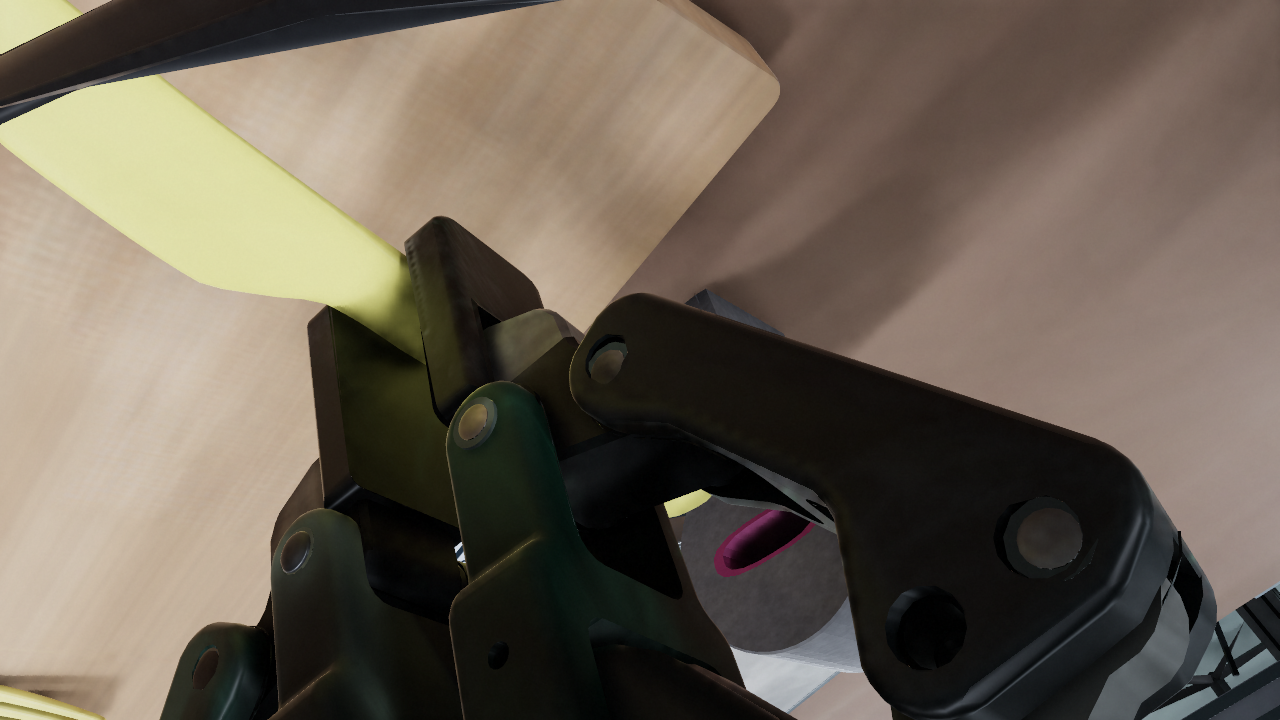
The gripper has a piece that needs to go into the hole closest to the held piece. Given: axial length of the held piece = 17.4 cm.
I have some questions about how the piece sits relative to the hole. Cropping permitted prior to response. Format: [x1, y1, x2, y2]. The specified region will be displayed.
[660, 400, 890, 630]
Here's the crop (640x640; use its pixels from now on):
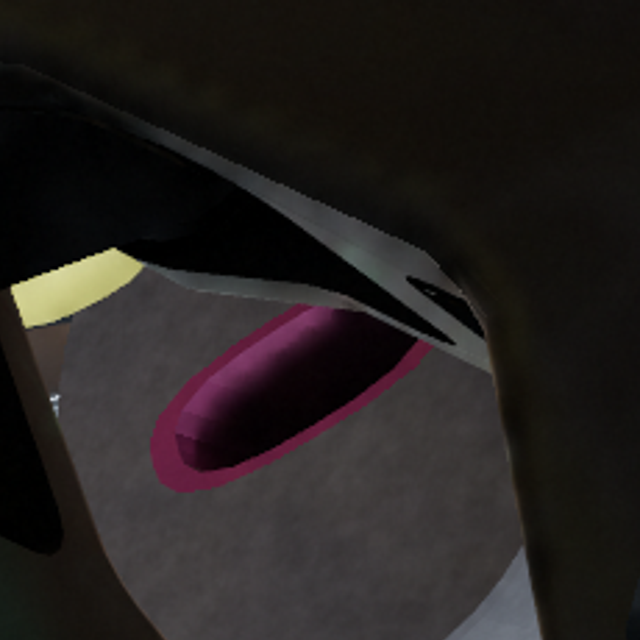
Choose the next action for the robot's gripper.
Swing the piece's rear end 10° down in the image and 6° farther from the camera, pivoting on its leading end. Move the piece 1.1 mm down in the image and 3.4 mm closer to the camera. Then slide it straight in.
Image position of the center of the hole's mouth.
x=297, y=374
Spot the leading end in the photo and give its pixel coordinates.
x=93, y=289
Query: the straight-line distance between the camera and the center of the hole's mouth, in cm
22.5 cm
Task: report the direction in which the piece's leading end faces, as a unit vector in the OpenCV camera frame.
[0.55, 0.46, 0.70]
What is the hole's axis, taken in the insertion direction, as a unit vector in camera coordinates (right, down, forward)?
[0.68, 0.32, 0.66]
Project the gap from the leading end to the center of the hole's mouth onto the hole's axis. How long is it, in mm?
22.2 mm
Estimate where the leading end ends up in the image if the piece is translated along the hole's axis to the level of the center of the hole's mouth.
x=269, y=350
